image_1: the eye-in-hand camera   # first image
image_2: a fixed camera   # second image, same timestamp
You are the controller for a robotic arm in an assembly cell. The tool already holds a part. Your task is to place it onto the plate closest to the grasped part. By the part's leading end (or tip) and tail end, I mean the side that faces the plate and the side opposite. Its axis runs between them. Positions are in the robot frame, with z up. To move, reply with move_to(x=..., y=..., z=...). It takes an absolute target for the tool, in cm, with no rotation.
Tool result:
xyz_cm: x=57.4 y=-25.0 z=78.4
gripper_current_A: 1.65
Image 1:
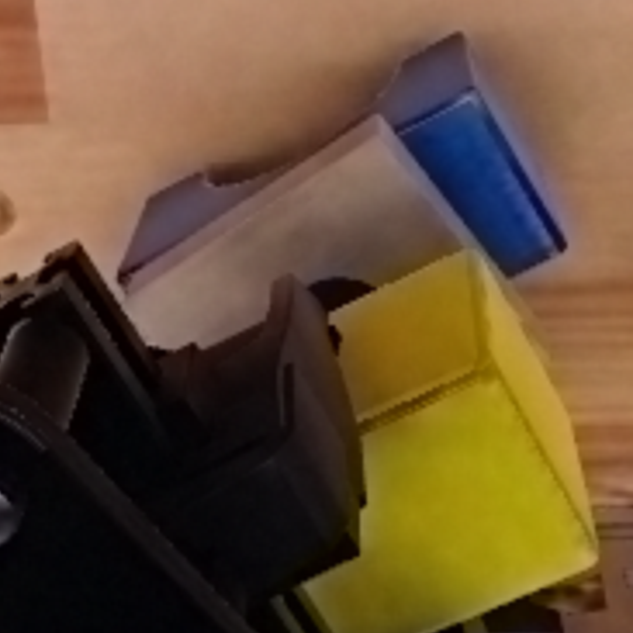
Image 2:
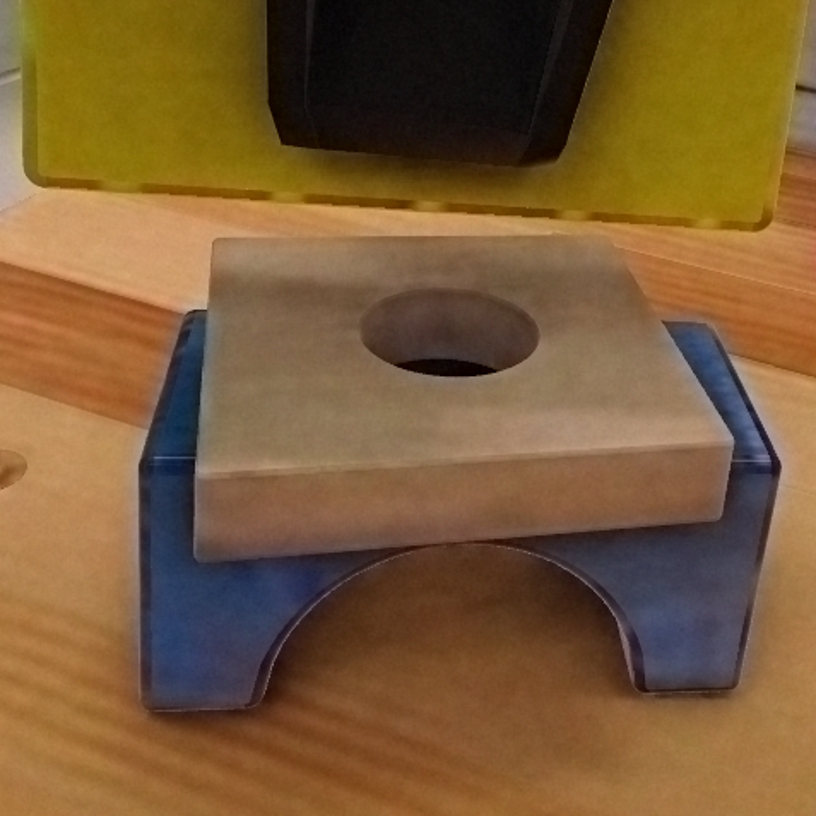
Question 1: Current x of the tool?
57.4 cm
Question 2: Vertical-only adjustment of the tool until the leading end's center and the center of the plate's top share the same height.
move_to(x=57.4, y=-25.0, z=76.6)
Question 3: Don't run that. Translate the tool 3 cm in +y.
move_to(x=57.4, y=-22.0, z=78.4)
